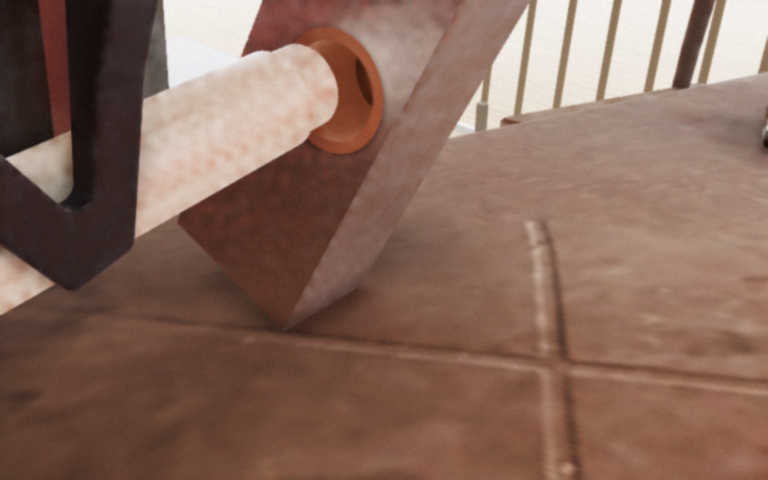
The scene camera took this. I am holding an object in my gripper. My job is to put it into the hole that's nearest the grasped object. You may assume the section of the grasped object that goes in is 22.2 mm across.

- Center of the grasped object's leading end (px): (308, 83)
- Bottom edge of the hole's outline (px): (345, 141)
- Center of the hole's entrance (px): (331, 91)
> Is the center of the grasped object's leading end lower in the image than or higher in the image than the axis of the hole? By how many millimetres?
3 mm higher
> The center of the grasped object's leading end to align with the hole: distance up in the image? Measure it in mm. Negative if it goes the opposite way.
-3
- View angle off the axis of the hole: 40 degrees
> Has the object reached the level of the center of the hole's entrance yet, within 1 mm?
No
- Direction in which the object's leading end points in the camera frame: [0.63, -0.45, 0.64]
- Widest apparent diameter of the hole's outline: 104 px
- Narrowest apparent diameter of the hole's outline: 78 px
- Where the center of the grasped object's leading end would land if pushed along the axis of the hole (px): (330, 76)
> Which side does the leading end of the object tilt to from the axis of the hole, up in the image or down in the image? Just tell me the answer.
Up
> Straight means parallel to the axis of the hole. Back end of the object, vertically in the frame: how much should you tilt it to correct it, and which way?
8°, up
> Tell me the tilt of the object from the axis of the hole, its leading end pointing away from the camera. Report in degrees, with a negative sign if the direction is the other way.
-7
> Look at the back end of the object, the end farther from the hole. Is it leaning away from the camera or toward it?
Away
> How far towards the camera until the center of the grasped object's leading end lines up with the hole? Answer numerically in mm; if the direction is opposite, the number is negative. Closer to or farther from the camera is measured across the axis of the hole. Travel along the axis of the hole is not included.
-1
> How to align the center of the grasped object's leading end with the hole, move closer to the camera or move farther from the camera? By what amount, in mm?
1 mm farther
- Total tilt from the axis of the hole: 11 degrees
